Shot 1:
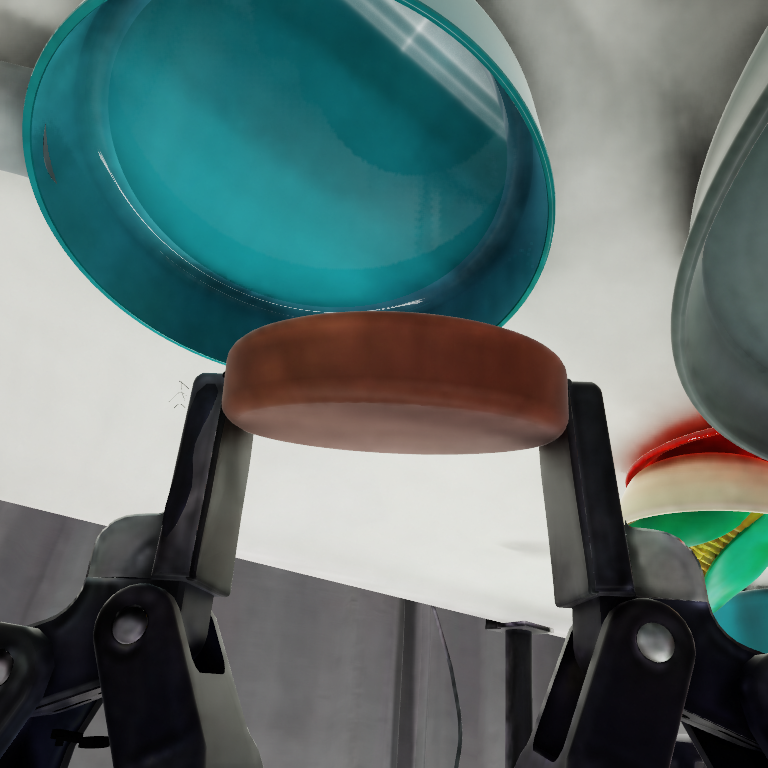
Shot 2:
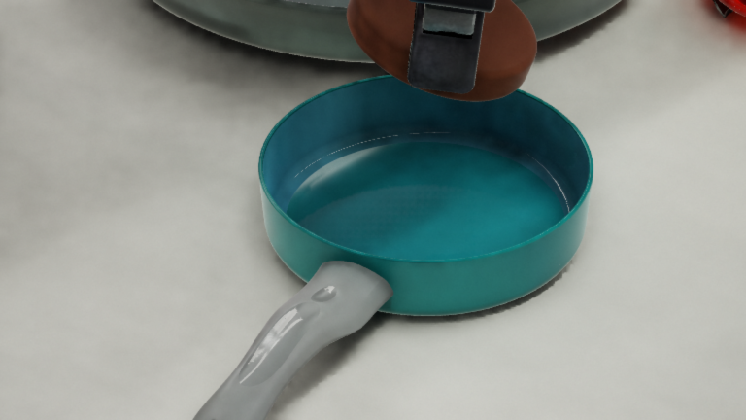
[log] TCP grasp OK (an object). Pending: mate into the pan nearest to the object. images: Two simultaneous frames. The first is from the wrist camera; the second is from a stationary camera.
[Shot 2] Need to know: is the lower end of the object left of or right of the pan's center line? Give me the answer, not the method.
Right
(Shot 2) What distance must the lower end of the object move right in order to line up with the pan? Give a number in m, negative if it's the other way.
-0.003
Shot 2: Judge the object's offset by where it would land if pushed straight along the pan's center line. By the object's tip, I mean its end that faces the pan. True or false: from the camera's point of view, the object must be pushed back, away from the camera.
False
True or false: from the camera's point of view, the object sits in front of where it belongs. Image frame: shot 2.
False
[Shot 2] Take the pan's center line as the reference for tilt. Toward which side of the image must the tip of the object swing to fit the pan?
Right
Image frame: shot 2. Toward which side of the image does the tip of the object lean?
Left
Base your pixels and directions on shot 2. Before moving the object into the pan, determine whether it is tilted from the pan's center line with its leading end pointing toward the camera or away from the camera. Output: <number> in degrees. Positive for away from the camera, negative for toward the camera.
1
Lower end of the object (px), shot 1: (398, 366)
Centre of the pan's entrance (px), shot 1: (297, 247)
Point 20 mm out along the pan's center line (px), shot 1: (283, 314)
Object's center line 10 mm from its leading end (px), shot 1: (396, 416)
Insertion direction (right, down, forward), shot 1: [0.06, -0.84, 0.55]
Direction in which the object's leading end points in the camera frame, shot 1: [0.05, -0.97, 0.24]
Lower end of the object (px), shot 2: (435, 44)
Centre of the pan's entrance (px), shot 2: (425, 162)
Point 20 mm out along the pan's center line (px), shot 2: (426, 112)
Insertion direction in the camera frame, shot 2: [0.00, 0.81, 0.58]
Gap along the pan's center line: 0.032 m
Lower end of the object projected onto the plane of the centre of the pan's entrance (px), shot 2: (434, 122)
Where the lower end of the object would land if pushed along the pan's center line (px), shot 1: (404, 253)
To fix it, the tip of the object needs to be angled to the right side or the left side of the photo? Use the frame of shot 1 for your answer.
It needs to be angled to the right side.
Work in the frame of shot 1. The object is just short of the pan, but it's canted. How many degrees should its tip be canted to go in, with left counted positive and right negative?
-3°
